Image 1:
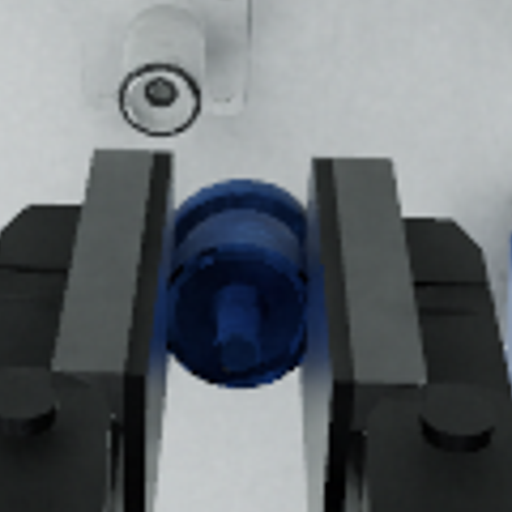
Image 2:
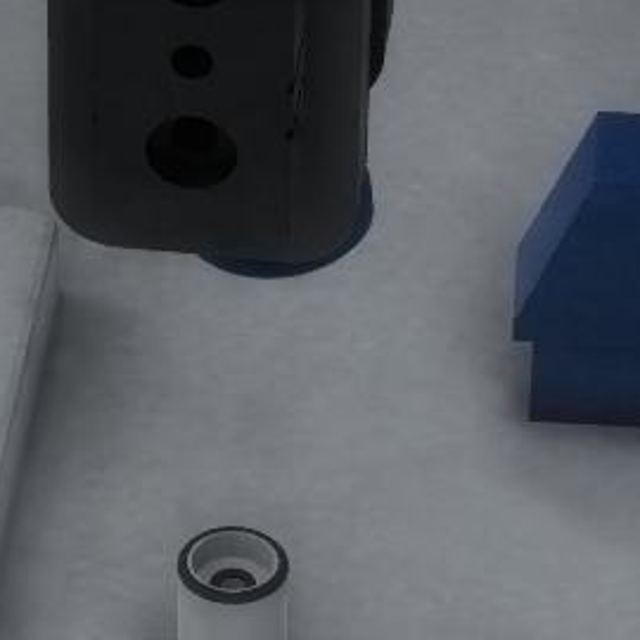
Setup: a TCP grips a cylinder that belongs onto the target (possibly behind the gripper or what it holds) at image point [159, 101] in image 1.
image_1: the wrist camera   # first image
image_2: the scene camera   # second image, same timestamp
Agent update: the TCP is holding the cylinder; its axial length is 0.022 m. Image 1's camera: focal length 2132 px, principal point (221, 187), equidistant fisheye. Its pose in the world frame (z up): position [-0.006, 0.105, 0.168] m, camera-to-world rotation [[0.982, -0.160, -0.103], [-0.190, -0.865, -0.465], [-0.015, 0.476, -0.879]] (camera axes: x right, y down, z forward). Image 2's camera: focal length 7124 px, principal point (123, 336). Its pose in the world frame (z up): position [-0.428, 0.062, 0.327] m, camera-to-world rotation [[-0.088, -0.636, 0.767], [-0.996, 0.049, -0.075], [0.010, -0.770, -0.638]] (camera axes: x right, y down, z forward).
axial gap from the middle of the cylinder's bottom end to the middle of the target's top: 26 mm
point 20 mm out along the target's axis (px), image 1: (151, 197)
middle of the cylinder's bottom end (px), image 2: (277, 222)

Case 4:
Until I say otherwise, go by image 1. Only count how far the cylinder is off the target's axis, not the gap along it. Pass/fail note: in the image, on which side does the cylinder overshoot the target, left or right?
Right

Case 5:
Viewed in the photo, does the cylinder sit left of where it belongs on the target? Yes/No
No

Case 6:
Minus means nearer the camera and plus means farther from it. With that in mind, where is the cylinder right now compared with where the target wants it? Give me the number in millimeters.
+2 mm

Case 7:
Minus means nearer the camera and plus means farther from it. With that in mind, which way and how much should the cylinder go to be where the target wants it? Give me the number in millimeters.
-2 mm
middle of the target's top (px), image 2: (232, 560)
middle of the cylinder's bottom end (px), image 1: (240, 249)
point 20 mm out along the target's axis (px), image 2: (237, 354)
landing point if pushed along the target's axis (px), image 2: (269, 490)

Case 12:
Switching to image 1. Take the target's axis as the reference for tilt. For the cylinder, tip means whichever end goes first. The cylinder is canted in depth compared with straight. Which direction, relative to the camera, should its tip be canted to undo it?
Toward the camera

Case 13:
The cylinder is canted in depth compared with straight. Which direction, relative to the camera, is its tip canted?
Away from the camera
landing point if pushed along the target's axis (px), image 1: (242, 120)
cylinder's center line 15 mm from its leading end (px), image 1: (239, 318)
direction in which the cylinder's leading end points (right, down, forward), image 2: [0.12, 0.77, 0.62]
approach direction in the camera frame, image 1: [0.02, -0.48, 0.88]
